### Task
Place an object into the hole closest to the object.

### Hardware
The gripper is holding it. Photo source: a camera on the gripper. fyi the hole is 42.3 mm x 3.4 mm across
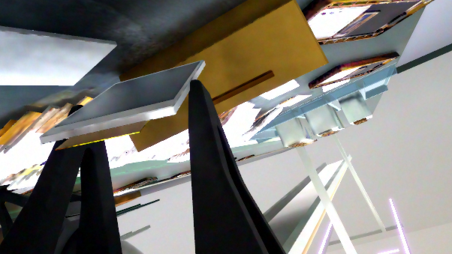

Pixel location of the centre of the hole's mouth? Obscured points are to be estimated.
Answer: (230, 93)

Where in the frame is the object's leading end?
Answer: (158, 74)

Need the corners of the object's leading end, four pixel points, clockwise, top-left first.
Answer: (114, 83), (204, 59), (206, 64), (116, 88)

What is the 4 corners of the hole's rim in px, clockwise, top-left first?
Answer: (190, 109), (271, 69), (275, 75), (194, 115)

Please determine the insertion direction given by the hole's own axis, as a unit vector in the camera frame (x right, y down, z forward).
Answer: [0.31, -0.21, 0.93]

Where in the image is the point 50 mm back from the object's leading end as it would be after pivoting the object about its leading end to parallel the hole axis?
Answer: (101, 102)

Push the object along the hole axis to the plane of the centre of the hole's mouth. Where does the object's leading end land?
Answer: (173, 67)

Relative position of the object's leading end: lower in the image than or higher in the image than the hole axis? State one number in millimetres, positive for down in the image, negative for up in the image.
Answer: -11.1

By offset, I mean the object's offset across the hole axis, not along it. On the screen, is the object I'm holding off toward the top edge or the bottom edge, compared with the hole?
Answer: top

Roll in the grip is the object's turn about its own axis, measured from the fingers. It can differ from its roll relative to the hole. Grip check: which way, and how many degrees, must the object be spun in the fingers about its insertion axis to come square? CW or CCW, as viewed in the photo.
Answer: CW 2°

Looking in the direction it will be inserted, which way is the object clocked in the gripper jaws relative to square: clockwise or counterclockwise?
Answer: Counterclockwise

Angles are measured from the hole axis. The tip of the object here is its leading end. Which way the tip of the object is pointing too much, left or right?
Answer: It points too much to the left.

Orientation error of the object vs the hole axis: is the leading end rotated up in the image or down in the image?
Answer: Up

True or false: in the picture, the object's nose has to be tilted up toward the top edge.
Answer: False

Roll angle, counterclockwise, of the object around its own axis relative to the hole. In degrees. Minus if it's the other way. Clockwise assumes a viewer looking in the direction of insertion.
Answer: -14

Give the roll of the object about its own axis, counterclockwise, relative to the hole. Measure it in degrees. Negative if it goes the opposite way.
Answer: -14
